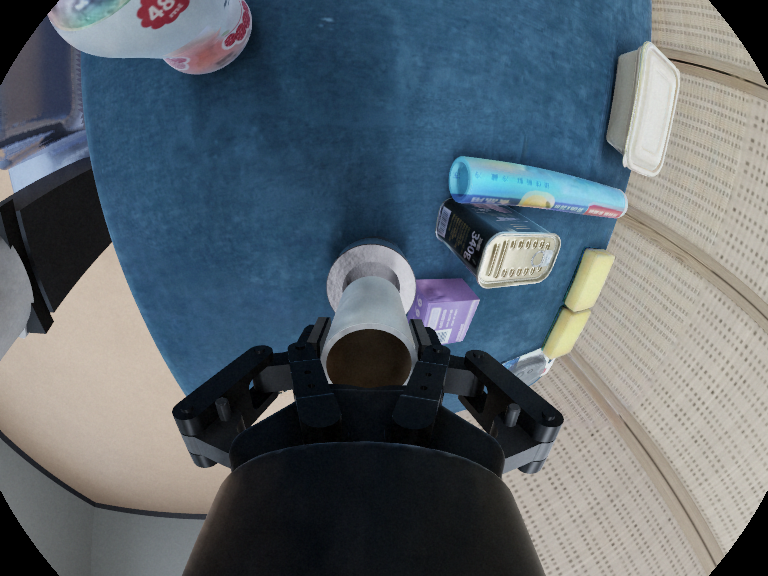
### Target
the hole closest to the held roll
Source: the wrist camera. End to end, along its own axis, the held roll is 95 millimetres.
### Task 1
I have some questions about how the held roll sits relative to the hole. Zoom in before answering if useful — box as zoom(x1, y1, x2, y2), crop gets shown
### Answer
zoom(310, 260, 470, 420)
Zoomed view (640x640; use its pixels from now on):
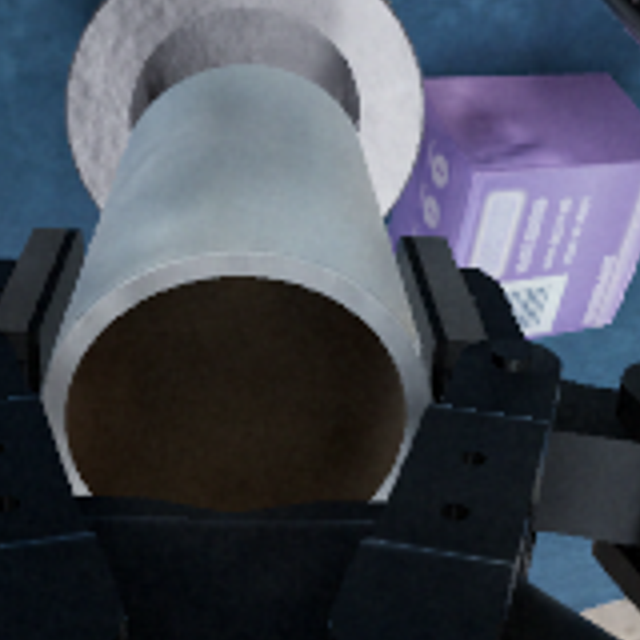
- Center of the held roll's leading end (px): [242, 178]
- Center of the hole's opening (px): [244, 116]
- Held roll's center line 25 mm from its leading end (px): [241, 223]
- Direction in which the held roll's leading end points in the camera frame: [-0.03, -0.26, 0.97]
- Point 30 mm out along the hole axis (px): [243, 158]
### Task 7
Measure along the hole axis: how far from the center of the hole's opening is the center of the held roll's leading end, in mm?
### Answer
Unclear from this far: about 12 to 40 mm. A closer look would help.
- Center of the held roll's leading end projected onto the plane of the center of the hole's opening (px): [244, 130]
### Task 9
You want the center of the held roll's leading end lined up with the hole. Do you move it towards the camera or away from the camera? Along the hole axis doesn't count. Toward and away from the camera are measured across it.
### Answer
Towards
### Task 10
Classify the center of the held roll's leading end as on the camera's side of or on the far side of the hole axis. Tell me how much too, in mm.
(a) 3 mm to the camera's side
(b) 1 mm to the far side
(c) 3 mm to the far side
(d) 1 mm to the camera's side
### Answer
c
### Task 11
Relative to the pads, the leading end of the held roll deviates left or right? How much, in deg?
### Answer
0.0°
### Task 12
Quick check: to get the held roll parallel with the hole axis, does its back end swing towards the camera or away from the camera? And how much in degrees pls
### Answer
0.9° away
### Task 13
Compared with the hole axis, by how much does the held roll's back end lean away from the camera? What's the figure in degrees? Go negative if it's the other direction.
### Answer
-0.9
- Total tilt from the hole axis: 0.9°
